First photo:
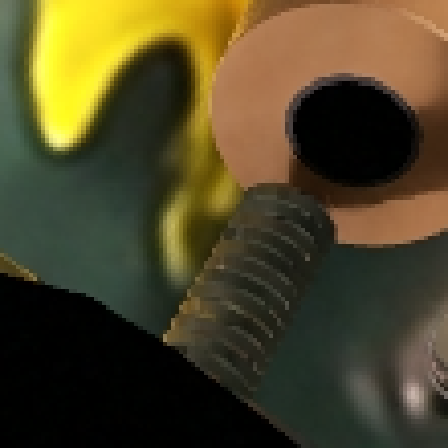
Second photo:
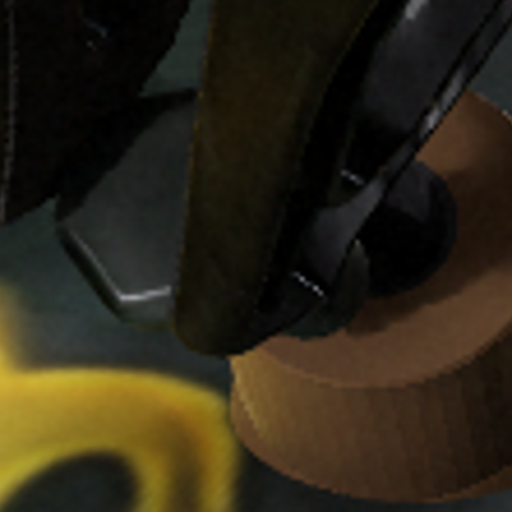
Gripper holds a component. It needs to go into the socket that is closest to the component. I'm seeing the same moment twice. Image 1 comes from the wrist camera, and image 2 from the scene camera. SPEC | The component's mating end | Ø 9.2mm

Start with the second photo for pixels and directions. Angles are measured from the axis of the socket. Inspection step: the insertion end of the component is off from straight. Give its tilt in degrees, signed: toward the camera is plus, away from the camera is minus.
-14°
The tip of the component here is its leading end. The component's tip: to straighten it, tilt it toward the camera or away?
Toward, by 14°.
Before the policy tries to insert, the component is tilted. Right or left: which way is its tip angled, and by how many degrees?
Right, 14 degrees
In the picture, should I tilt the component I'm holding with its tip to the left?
Yes
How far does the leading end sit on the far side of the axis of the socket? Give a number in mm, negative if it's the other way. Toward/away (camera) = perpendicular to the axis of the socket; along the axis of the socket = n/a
-5.5
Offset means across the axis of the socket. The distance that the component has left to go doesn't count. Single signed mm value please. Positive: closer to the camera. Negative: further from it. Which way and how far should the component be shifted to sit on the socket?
-5.5
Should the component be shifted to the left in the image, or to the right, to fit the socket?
It should be shifted to the right.
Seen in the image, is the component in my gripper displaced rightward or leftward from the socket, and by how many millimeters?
Leftward, 5.6 mm
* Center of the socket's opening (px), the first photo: (352, 133)
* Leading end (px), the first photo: (293, 210)
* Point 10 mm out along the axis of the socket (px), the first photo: (330, 203)
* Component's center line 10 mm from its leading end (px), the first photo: (245, 298)
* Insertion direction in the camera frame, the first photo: [0.33, -0.52, 0.79]
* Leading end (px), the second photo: (313, 280)
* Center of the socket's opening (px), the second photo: (376, 224)
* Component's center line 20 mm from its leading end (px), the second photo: (231, 237)
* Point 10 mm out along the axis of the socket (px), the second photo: (362, 164)
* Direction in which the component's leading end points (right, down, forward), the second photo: [0.36, 0.12, 0.92]
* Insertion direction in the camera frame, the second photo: [0.18, 0.41, 0.90]
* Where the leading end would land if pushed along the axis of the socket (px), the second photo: (319, 304)
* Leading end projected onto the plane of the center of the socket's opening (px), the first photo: (303, 182)
